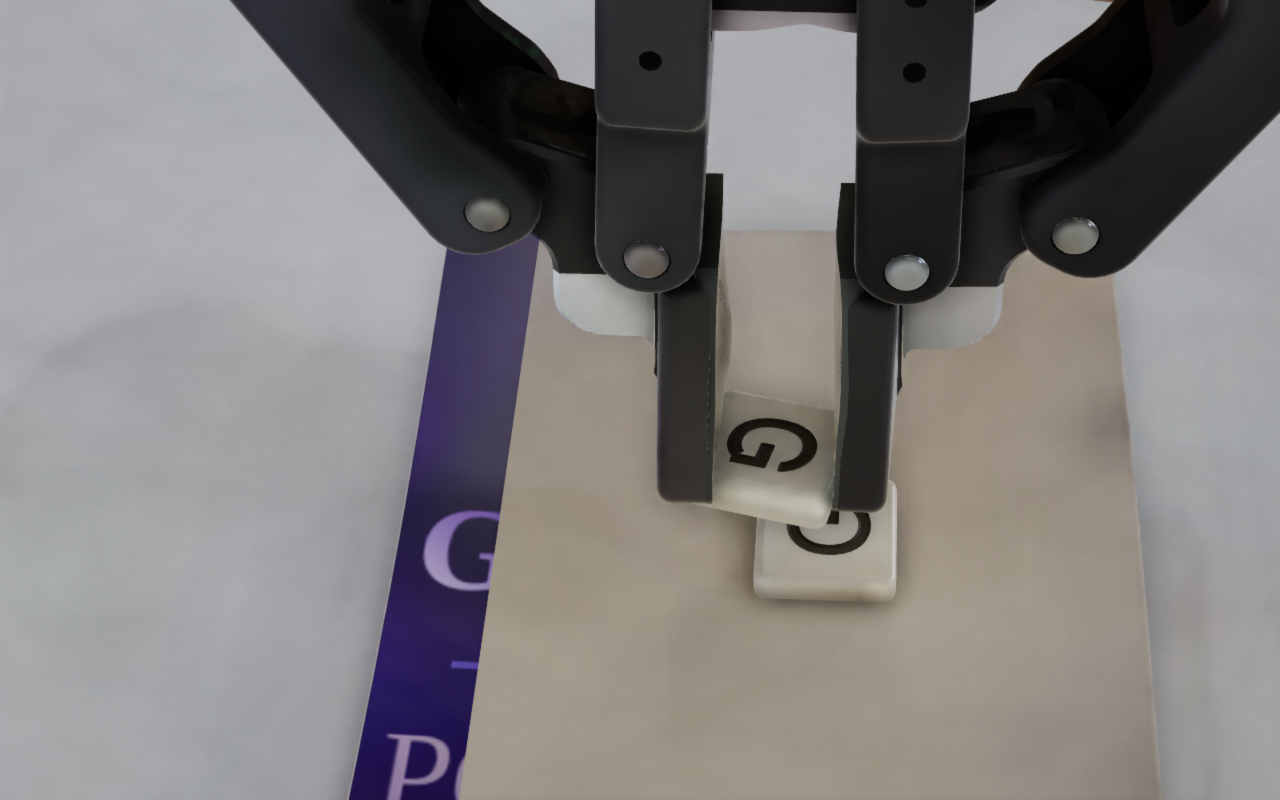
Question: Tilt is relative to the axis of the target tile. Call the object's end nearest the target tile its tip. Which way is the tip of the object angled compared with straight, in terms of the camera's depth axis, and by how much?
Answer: Toward the camera, 10°
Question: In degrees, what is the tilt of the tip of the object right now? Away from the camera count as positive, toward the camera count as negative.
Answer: -10°
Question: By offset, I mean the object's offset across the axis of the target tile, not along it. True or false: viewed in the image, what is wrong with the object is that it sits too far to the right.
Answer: False
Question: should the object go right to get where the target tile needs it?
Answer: yes
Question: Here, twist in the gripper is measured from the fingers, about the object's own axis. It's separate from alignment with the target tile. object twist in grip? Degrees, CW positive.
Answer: +14°
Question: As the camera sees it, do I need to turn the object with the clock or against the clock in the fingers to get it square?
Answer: against
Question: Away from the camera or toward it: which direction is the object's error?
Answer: Toward the camera.
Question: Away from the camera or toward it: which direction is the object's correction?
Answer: Away from the camera.
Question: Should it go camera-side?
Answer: No.
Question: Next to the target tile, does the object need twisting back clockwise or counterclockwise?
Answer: counterclockwise
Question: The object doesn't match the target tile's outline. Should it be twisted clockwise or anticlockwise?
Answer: anticlockwise
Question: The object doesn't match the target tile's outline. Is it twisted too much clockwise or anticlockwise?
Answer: clockwise
